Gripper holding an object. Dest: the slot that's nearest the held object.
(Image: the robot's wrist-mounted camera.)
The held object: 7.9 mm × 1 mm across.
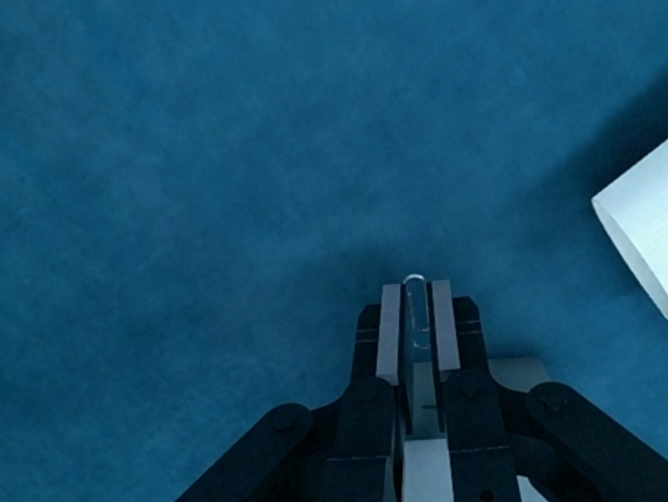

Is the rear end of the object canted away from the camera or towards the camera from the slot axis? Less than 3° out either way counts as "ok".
Towards

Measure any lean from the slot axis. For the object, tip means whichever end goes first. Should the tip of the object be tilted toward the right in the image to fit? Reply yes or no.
no

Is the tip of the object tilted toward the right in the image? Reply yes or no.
yes

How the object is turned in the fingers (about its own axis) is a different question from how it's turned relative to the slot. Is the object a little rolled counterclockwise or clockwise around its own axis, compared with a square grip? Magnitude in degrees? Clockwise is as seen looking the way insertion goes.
0°

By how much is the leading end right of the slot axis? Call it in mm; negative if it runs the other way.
-3.4

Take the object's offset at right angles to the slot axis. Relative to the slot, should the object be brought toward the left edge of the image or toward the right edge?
It should be brought toward the right edge.

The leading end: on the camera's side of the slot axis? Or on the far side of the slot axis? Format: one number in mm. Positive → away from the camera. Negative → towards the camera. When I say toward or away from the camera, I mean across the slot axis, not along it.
-0.3

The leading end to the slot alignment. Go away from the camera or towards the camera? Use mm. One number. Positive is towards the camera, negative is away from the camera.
-0.3

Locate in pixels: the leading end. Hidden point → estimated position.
(424, 348)

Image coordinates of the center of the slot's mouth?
(436, 406)

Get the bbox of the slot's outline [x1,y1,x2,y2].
[421, 403, 450, 409]

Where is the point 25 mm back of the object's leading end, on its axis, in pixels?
(416, 284)

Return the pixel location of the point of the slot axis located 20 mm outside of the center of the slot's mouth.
(435, 351)

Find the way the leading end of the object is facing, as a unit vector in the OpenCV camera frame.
[0.10, 0.85, 0.51]

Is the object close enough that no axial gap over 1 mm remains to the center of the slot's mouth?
No

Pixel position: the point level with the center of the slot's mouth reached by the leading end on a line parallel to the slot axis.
(425, 407)

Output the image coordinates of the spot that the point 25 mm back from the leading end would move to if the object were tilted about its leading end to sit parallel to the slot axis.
(423, 273)

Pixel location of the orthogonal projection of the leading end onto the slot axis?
(435, 347)
